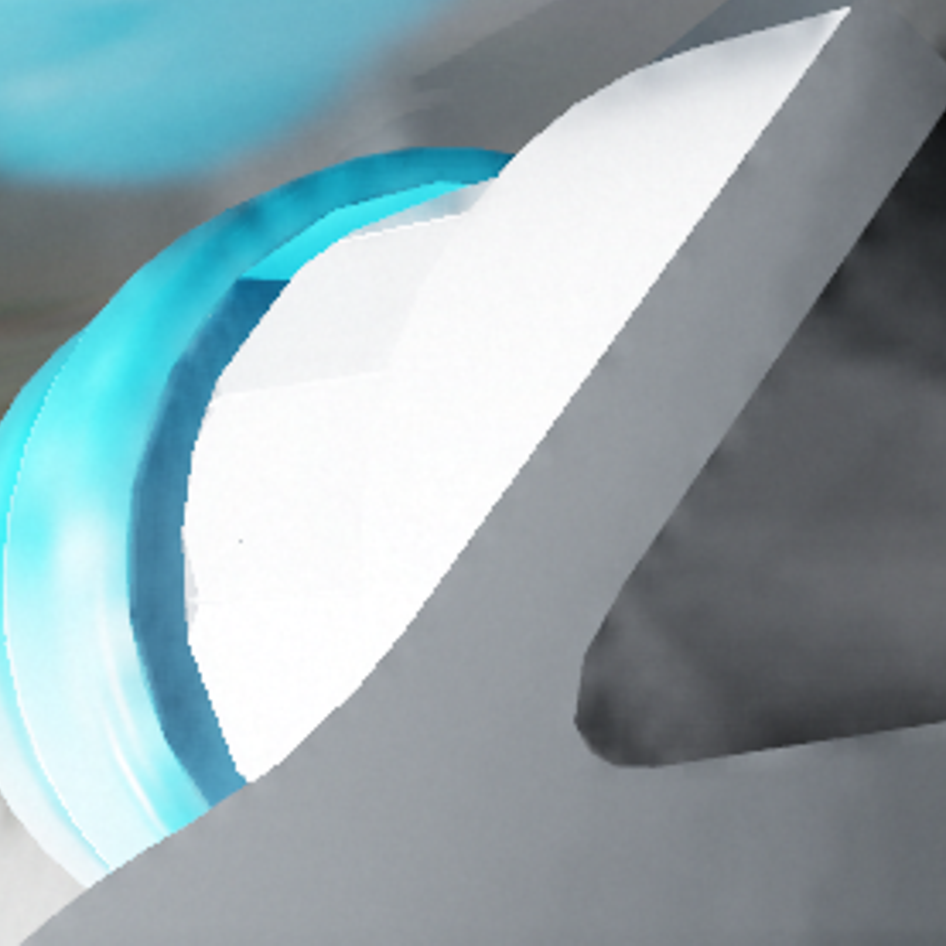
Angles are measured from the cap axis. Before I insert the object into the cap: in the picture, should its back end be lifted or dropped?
Lifted

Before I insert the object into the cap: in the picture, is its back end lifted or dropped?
Dropped

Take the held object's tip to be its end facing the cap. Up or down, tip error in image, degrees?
Up 3°
